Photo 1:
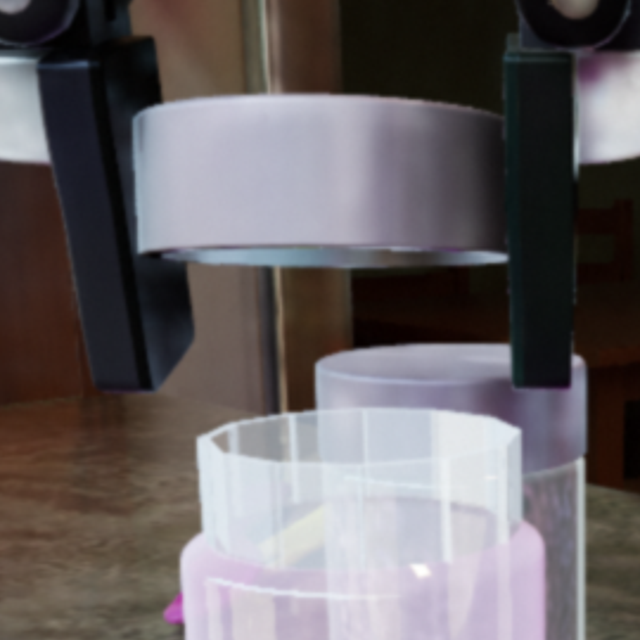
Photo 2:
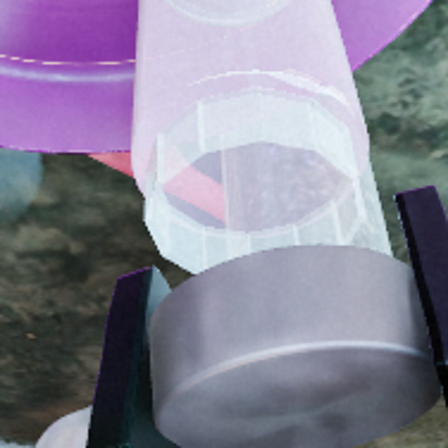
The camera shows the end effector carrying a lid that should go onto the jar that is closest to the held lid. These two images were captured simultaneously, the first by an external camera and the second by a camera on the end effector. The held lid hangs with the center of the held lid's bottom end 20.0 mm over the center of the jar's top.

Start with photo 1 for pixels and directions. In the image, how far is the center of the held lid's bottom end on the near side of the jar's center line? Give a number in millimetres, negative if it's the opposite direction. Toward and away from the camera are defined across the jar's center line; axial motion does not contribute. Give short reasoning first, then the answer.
Photo 1: leading end at (335, 258), jar at (361, 434)
Photo 2: leading end at (289, 322), jar at (257, 217)
Let g be the gap along the axis, d the offset away from photo 1's camera, and s the offset to the right in photo 1
s ≈ -2.1 mm
In photo 1 it looks 20.3 mm out along the axis: 0.98 g + 0.18 d = 20.3
In photo 2 it looks 16.3 mm out along the axis: 0.75 g + 0.6 d + 0.28 s = 16.3
Solving: g = 20.2 mm, d = 2.9 mm
=> -2.9

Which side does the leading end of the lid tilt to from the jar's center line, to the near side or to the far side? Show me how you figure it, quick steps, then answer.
If it were straight, the lid would be seen about 86° from end-on
It's seen about 93° from end-on
Its back end leans 93 - 86 = 7° to the far side, so its leading end points to the near side
=> Near side

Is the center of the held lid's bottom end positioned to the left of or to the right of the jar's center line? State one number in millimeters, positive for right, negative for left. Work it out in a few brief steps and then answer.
Leading end at (335, 258), jar at (361, 434)
Gap along the axis ≈ 20.0 mm
Pushed straight on, it lands at (343, 429)
Its miss has a component of 18.2 px left
Scale that way ≈ 8.66 px/mm
Offset = 18.2 / 8.66 = 2.1 mm
=> -2.1

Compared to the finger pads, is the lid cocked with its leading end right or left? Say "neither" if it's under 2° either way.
neither
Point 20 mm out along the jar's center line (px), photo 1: (354, 260)
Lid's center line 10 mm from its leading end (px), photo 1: (333, 169)
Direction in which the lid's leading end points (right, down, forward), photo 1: [0.00, 0.99, 0.13]
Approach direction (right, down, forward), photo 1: [-0.01, 0.97, 0.24]
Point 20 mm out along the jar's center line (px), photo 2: (266, 316)
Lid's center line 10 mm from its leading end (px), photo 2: (298, 382)
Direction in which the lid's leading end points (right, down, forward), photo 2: [-0.10, -0.88, 0.47]
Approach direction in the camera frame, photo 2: [-0.05, -0.83, 0.56]
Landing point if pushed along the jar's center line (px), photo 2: (277, 224)

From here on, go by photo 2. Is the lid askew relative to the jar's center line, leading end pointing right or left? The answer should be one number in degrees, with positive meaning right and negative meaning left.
-2

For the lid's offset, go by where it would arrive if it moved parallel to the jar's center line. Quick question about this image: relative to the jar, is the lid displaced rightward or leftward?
It's displaced rightward.

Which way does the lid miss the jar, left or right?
right
